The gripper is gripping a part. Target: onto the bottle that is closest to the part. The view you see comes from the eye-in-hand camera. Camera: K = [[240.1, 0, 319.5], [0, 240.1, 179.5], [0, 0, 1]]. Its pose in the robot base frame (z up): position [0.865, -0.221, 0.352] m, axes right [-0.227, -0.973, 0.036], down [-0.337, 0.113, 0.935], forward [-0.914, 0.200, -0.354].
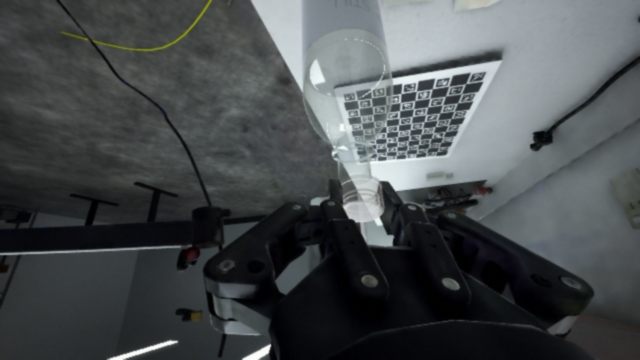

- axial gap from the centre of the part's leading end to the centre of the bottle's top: 25.2 mm
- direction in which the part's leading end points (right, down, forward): [0.03, -0.80, 0.60]

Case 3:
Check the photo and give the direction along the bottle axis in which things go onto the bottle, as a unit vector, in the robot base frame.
[0.00, 0.00, -1.00]
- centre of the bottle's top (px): (352, 155)
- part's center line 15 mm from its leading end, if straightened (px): (361, 208)

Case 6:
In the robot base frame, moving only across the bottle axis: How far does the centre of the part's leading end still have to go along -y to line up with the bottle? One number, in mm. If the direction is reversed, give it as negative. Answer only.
-2.1
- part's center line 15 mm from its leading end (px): (360, 206)

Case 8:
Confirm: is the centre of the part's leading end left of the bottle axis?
no
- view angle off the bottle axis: 64 degrees
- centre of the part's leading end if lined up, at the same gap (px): (356, 188)

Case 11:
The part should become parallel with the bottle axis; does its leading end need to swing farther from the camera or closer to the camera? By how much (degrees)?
closer, 17 degrees

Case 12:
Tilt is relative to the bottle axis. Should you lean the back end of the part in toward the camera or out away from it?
away

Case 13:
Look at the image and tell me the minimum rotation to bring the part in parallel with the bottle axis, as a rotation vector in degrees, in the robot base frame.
[0, -17, 0]
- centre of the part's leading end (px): (358, 187)

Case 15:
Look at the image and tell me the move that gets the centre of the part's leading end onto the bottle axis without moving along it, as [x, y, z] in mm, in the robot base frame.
[-0.1, 2.1, 0.0]
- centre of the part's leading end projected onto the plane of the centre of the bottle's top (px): (355, 155)
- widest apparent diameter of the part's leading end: 45 px
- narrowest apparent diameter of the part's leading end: 25 px
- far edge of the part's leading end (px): (359, 199)
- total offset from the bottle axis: 2.1 mm
